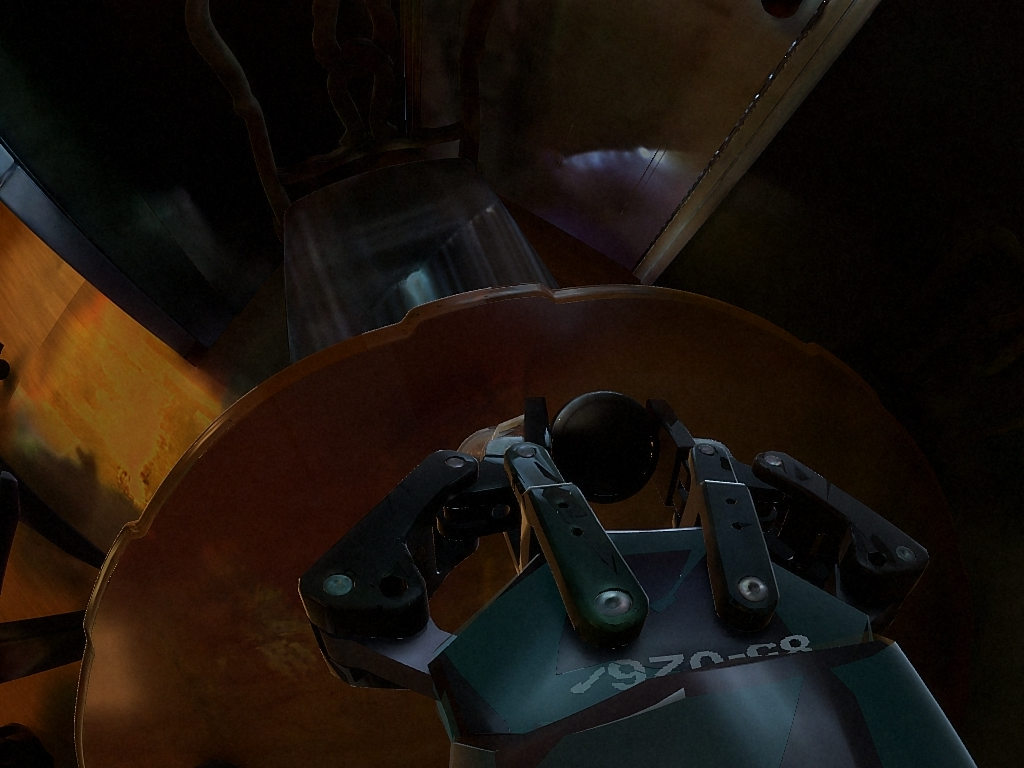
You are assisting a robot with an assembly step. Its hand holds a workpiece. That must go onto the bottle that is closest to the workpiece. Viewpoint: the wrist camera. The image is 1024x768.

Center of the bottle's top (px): (525, 450)
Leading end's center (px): (596, 443)
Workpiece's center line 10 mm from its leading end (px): (602, 445)
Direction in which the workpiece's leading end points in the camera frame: [-0.02, 0.04, 1.00]
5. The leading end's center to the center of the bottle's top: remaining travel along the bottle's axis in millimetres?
Can't tell exactly from nearly end-on: roughly 22 to 42 mm. A look from the side would settle it.
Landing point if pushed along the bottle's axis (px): (573, 455)
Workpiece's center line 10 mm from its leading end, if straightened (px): (605, 438)
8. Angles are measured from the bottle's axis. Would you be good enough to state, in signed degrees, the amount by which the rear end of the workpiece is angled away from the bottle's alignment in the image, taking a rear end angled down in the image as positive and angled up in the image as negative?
+14.6°
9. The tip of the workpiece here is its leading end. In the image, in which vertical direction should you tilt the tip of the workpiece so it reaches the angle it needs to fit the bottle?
Down
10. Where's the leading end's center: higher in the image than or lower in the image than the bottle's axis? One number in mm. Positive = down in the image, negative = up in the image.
+2
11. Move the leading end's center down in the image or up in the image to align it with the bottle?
Up
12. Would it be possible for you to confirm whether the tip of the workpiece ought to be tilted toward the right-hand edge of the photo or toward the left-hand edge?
It ought to be tilted toward the left-hand edge.
